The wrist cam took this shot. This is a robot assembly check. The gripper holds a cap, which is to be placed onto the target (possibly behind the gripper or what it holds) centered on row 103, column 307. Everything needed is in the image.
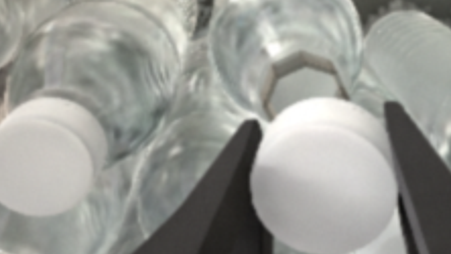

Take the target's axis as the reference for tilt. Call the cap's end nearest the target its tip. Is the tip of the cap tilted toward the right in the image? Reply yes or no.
yes
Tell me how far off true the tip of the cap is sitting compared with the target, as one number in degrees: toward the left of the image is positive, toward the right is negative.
-12°
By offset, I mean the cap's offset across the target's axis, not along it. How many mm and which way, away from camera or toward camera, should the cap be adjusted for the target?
1.6 mm toward the camera.
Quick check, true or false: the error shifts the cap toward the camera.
False
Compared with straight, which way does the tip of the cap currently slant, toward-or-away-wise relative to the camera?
Away from the camera
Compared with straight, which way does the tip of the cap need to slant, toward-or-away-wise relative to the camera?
Toward the camera
